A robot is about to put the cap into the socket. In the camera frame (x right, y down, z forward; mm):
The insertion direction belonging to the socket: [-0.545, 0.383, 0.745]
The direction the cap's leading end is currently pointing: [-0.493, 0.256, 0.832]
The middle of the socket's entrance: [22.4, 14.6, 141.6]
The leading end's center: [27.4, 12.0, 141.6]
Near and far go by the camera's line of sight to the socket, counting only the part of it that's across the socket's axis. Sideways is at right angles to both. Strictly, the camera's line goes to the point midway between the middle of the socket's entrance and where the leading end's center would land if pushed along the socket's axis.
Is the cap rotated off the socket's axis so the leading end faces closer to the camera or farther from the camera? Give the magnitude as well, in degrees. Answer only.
7° farther

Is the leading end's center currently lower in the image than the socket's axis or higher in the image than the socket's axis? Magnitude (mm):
0.3 mm higher

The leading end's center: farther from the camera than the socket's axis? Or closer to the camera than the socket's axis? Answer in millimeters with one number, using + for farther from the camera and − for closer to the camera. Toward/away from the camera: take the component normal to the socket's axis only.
+4.3

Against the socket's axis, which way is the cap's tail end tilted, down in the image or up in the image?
down
